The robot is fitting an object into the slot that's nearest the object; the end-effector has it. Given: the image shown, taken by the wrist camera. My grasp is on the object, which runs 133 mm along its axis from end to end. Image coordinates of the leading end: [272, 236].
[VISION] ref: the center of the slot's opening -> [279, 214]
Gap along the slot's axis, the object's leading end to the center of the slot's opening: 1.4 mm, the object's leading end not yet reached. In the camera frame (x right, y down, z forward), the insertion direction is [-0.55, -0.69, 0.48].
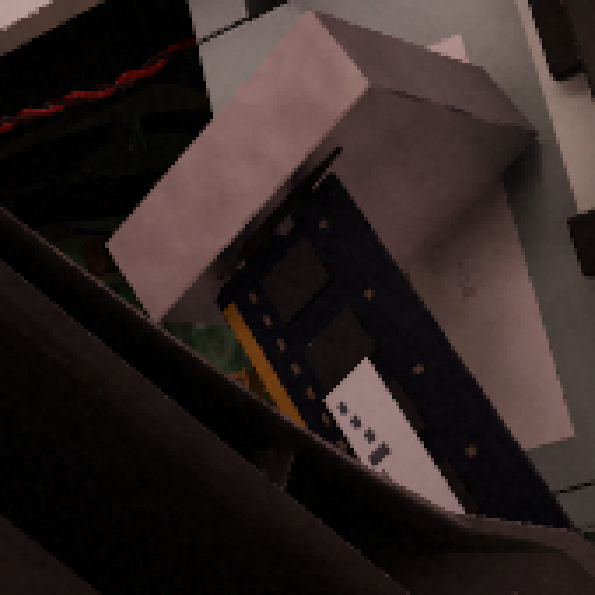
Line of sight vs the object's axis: 60°
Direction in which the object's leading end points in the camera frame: [-0.50, -0.68, 0.53]
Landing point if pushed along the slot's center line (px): [268, 229]
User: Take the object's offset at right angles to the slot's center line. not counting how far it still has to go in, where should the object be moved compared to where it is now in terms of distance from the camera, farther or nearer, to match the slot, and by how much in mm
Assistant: nearer, 2.2 mm
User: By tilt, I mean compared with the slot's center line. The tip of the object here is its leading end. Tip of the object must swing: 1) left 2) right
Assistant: 1
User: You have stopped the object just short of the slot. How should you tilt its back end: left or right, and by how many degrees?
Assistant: Right, 3°
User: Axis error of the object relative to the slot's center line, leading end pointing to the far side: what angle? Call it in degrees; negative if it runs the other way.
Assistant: 3
